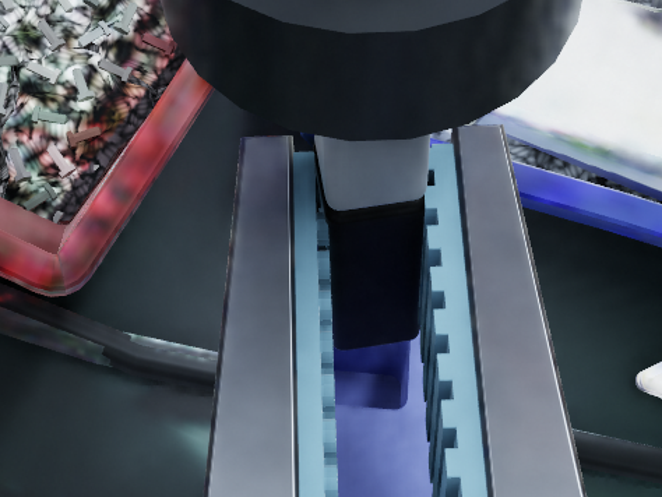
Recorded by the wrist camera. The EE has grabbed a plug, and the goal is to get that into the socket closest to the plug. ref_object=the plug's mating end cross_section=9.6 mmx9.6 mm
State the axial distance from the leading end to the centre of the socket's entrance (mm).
17.4 mm
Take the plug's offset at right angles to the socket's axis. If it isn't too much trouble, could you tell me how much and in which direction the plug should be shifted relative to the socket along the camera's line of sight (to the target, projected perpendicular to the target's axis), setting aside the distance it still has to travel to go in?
3.0 mm away from the camera
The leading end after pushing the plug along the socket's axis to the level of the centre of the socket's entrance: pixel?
(358, 386)
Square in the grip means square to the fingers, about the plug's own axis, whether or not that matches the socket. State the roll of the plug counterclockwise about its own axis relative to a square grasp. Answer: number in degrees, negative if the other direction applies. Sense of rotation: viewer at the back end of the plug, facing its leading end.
7
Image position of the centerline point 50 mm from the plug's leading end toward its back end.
(370, 15)
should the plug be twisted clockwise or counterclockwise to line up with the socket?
clockwise
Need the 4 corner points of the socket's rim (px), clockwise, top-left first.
(317, 317), (411, 326), (407, 411), (309, 402)
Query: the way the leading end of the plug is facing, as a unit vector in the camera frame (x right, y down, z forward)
[0.03, 0.55, 0.83]
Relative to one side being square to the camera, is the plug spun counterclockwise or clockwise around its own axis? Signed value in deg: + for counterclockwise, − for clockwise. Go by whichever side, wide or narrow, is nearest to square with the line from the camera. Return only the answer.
10
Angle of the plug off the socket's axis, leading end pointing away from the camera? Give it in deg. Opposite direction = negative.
4
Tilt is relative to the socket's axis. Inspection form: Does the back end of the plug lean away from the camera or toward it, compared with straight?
The back end leans 4° toward the camera.
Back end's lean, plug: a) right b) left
b
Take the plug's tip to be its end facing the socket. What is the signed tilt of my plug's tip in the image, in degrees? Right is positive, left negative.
4°
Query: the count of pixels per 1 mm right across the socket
8.5
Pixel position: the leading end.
(369, 309)
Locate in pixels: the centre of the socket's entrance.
(361, 363)
